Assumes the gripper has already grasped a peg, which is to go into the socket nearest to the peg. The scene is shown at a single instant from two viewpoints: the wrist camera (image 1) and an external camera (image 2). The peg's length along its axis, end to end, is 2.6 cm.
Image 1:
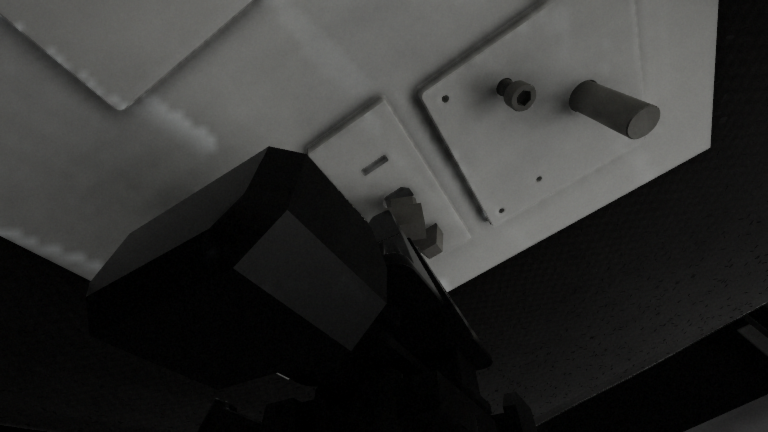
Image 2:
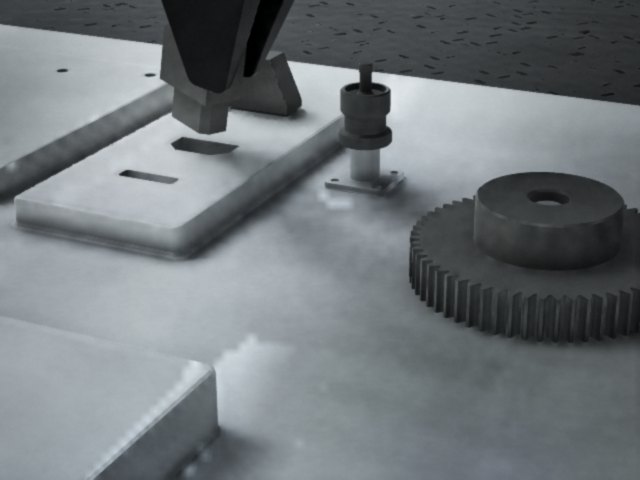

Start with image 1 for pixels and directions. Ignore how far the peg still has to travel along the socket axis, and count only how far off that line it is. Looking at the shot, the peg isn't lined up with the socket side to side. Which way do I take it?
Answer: Left
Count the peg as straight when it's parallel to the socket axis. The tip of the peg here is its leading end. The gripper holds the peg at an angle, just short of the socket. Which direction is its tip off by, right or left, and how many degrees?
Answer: Right, 9 degrees
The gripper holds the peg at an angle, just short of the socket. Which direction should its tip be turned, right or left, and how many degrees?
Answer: Left, 9 degrees
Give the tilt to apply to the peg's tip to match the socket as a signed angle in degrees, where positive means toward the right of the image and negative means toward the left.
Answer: -9°
